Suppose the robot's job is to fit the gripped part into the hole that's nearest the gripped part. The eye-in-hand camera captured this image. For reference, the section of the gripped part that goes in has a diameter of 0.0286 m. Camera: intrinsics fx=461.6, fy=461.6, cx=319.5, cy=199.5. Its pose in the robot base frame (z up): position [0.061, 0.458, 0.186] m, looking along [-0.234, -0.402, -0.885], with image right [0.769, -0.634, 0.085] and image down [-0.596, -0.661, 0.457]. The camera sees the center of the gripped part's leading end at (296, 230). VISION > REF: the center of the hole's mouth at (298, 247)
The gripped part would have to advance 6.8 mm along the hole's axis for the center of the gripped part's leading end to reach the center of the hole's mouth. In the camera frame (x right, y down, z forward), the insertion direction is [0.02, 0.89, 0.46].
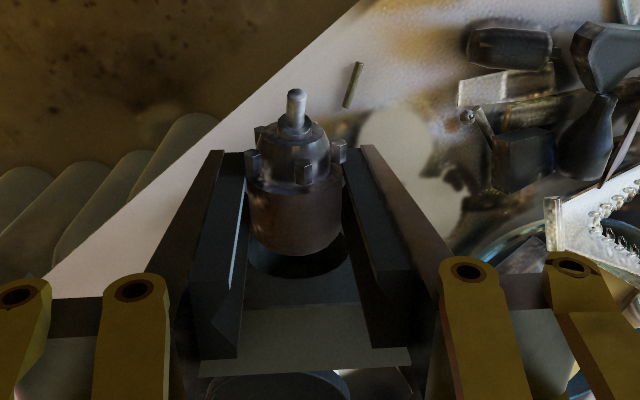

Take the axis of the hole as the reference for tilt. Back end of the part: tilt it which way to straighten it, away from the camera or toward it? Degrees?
Away from the camera, 6.3°

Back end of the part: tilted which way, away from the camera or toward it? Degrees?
Toward the camera, 6.3°

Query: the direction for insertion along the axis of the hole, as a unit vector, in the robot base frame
[-0.62, -0.78, 0.00]

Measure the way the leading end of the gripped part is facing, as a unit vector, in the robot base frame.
[-0.62, -0.78, -0.11]

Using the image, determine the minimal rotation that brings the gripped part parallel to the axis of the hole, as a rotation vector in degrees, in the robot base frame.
[-5, 4, 0]
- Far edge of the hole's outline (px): (297, 221)
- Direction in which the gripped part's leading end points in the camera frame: [0.01, 0.83, 0.55]
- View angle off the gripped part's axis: 52.6 degrees
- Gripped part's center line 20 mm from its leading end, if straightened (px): (294, 174)
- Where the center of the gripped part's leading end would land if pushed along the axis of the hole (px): (297, 247)
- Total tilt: 6.3 degrees
